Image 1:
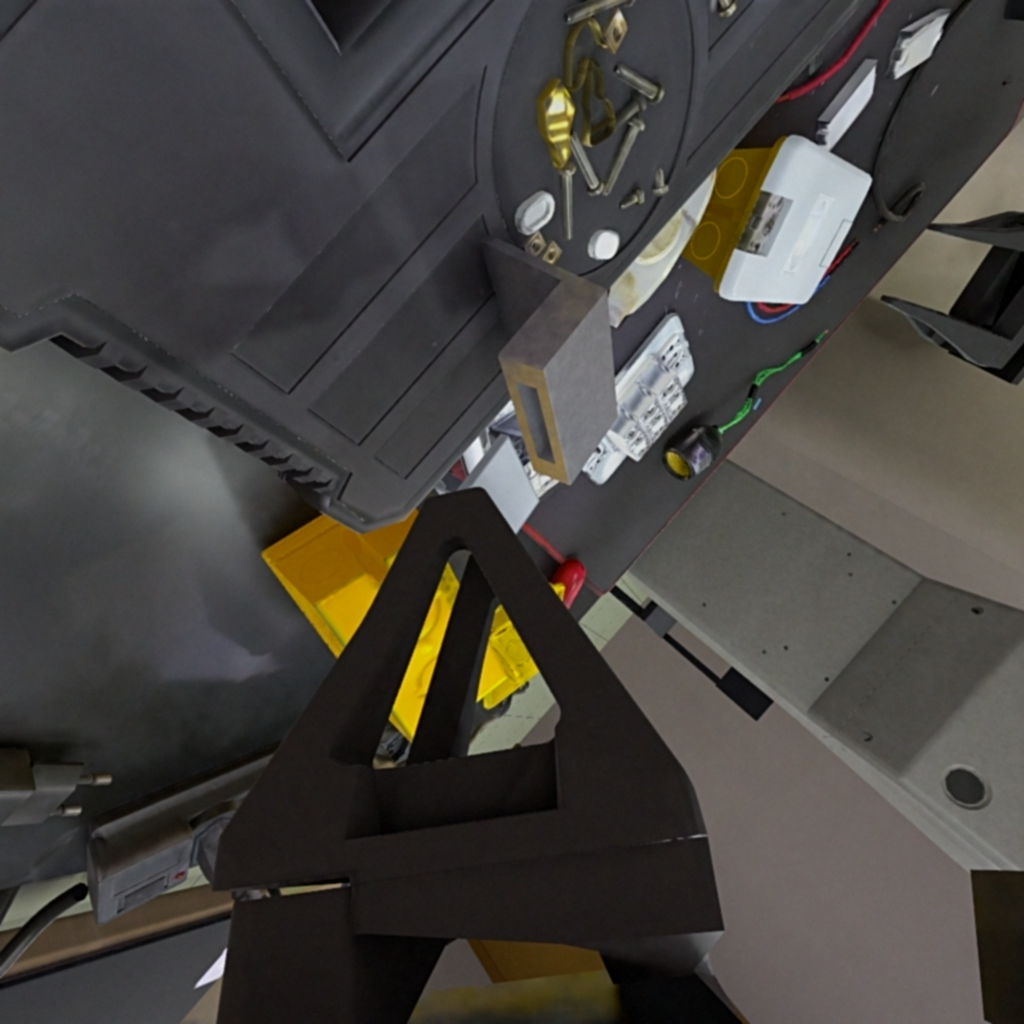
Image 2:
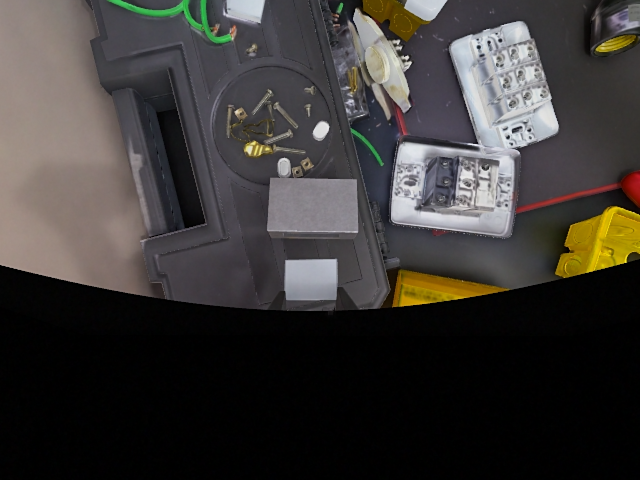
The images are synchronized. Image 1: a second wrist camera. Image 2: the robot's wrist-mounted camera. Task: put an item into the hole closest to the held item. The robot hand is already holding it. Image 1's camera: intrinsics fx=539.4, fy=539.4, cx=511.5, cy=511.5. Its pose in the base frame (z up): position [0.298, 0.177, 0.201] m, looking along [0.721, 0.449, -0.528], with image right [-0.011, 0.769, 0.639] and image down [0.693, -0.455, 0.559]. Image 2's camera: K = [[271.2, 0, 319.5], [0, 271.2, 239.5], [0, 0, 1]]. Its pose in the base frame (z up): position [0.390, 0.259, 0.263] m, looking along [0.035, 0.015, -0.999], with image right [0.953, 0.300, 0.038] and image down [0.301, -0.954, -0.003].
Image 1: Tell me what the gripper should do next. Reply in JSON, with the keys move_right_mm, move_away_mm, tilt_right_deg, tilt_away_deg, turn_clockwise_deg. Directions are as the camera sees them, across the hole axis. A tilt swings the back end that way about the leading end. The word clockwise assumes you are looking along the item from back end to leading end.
{"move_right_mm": -3.8, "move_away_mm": 2.4, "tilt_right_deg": 0, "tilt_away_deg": 0, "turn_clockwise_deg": 7}
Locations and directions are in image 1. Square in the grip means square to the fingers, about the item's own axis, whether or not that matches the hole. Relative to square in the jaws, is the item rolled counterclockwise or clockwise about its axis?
counterclockwise
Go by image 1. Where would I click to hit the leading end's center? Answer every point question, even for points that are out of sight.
(521,469)
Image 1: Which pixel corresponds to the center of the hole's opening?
(537,426)
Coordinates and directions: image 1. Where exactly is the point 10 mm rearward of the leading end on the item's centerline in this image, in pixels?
(501,497)
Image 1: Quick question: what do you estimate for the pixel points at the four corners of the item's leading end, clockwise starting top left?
(500,433), (508,435), (539,501), (532,498)
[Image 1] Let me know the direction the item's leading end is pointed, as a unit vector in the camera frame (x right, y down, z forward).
[0.55, -0.76, 0.35]
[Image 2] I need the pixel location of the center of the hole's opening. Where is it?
(311,235)
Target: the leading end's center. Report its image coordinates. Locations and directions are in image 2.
(311,259)
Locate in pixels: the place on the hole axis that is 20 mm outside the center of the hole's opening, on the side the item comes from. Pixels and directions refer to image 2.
(310,271)
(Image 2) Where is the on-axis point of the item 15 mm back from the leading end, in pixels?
(310,288)
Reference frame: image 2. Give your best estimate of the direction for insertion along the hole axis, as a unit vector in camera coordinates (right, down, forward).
[0.01, -0.97, 0.26]
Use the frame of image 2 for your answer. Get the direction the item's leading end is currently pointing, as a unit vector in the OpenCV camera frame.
[0.00, -0.96, 0.26]
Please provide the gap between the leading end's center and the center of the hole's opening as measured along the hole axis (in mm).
14.7 mm
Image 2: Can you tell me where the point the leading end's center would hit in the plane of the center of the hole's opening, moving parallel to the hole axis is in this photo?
(311,233)
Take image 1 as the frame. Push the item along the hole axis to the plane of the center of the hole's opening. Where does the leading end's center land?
(550,431)
